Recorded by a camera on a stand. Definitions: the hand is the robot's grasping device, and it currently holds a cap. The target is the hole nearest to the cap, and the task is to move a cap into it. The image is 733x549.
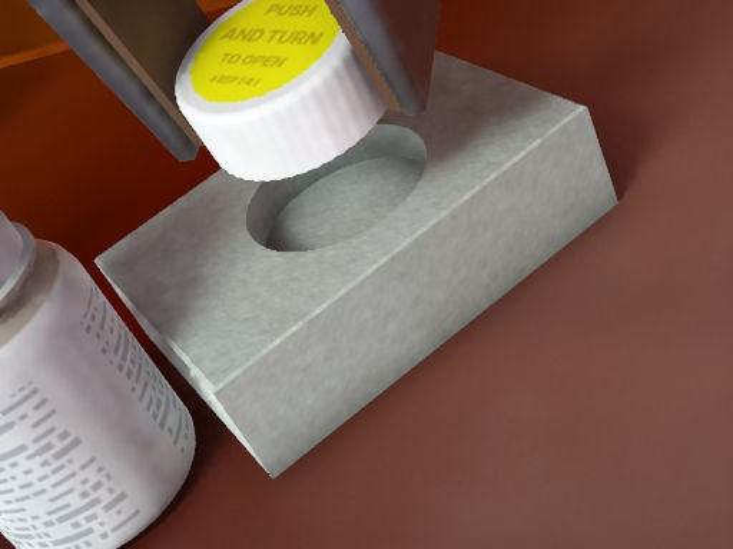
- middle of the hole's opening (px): (334, 184)
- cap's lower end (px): (303, 105)
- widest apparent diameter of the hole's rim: 197 px
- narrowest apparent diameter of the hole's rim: 102 px
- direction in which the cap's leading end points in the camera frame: [0.40, 0.62, 0.67]
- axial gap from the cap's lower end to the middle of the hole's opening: 25 mm
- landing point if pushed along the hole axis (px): (356, 208)
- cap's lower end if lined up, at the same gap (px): (282, 84)
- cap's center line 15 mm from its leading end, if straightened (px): (268, 35)

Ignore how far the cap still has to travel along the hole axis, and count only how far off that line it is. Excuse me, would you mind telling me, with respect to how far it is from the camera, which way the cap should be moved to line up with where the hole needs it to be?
Farther from the camera

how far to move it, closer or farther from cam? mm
farther, 12 mm

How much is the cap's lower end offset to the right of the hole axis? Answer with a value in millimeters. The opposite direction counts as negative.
+2

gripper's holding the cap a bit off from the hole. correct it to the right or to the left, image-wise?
to the left

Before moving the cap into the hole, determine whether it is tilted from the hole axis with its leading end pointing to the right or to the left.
right

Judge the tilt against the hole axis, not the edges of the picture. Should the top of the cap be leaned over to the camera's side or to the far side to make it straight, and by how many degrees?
To the far side, 6.6 degrees.

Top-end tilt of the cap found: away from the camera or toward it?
The top end is tilted 6.6° toward the camera.
